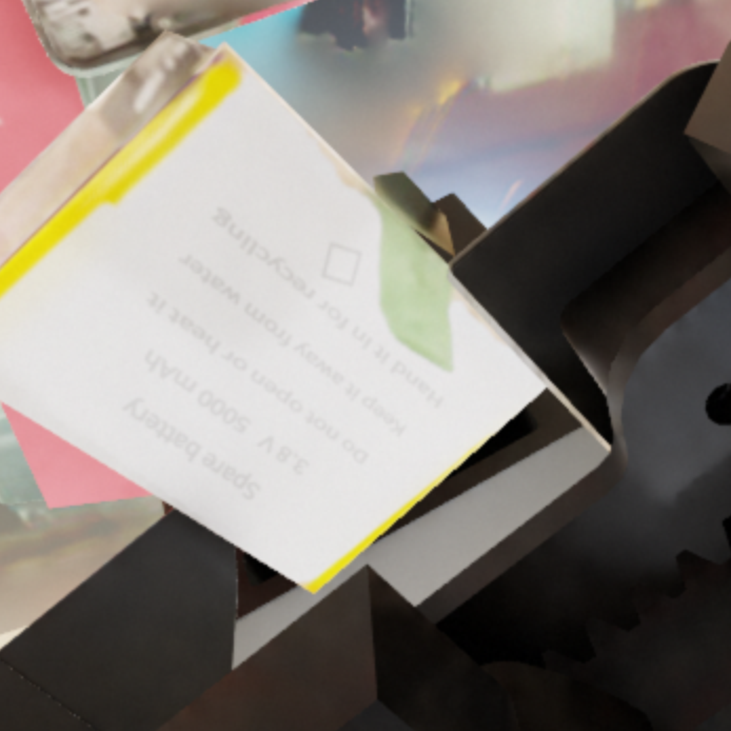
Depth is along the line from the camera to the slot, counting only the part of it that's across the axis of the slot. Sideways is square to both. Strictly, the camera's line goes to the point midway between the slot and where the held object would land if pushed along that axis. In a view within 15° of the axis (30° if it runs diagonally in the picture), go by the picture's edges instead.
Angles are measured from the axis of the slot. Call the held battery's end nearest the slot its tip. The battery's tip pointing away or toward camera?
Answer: toward
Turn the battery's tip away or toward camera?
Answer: away
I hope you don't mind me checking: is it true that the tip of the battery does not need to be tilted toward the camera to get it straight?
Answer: Yes
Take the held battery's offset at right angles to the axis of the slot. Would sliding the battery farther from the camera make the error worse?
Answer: No
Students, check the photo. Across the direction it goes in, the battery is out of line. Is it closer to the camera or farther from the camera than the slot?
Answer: Closer
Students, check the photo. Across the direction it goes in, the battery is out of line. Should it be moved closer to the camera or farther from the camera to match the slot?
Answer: Farther
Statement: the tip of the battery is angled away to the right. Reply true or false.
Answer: true
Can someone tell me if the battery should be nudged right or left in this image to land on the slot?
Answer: It should be nudged left.
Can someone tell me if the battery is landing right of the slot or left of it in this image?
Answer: It's landing right of it.
